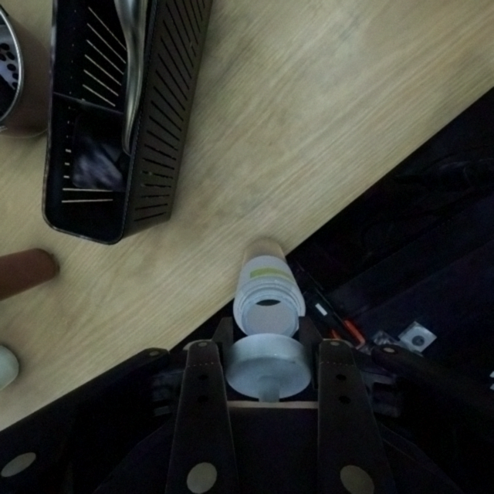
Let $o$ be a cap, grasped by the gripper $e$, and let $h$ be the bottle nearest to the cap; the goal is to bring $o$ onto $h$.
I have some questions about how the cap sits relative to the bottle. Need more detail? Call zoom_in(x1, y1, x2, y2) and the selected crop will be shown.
zoom_in(160, 250, 340, 430)
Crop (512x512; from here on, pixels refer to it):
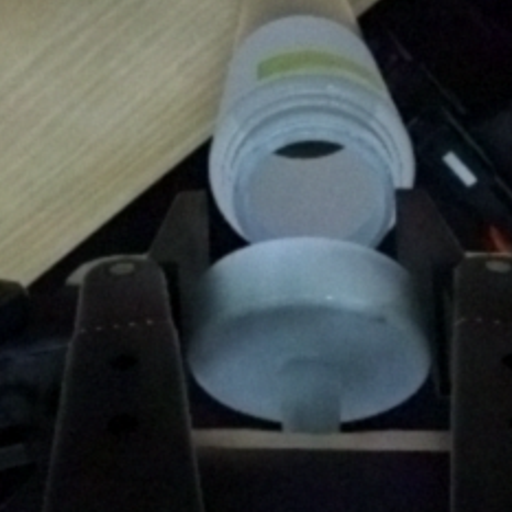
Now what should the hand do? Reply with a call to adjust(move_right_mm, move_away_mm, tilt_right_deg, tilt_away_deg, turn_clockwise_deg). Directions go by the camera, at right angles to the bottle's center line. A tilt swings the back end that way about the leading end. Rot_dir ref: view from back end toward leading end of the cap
adjust(3.2, -4.3, 2, -20, 0)
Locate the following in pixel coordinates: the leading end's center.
x=305, y=306
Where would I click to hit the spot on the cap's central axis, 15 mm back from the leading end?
x=309, y=398
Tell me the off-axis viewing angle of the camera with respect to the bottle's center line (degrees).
32°
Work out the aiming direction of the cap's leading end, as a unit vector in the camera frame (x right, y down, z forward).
[0.04, -0.54, 0.84]
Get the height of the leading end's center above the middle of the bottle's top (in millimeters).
25.1 mm
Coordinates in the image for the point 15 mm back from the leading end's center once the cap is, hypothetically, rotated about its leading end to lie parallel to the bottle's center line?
x=310, y=376
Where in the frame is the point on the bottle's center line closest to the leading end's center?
x=322, y=284
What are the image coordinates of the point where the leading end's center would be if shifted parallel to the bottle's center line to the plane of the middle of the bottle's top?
x=300, y=223
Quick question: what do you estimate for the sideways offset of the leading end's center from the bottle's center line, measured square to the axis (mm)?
5.3 mm
